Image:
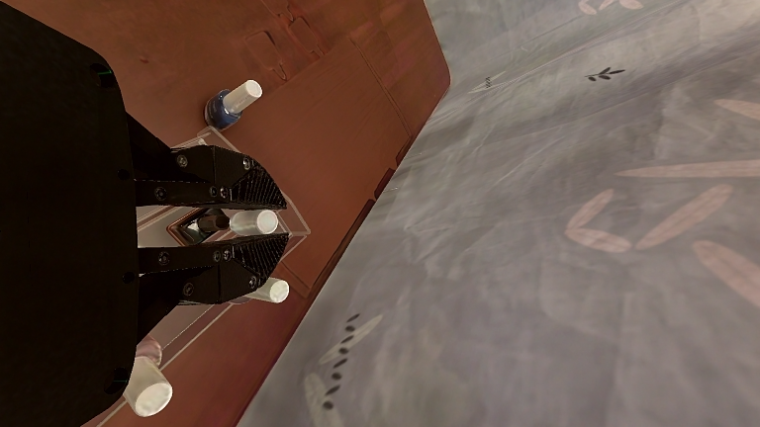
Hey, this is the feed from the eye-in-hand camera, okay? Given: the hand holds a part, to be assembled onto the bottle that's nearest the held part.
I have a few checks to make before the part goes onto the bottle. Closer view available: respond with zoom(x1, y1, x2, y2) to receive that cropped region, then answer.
zoom(190, 180, 290, 280)
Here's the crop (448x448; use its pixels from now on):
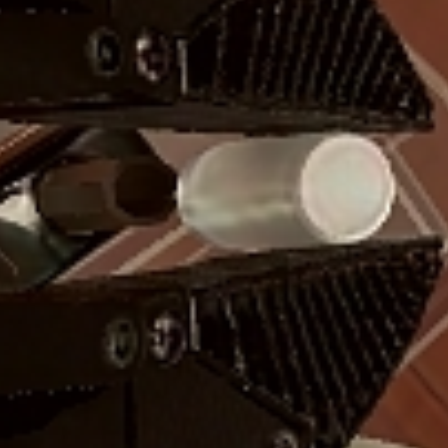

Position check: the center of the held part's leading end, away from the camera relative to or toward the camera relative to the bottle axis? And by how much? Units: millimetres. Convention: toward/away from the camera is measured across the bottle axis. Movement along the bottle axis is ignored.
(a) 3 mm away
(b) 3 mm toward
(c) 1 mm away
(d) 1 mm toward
a

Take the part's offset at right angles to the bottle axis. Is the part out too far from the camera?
Yes

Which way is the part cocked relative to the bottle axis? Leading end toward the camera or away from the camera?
Toward

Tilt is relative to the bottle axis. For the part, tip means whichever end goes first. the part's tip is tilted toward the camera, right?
yes
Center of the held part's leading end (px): (230, 195)
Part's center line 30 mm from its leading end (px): (348, 187)
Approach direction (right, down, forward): [-0.77, 0.06, 0.63]
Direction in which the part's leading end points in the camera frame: [-0.83, 0.06, 0.56]
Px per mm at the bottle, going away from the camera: 6.6
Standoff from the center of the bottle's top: 23 mm
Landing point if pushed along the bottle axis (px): (166, 201)
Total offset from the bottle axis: 4 mm
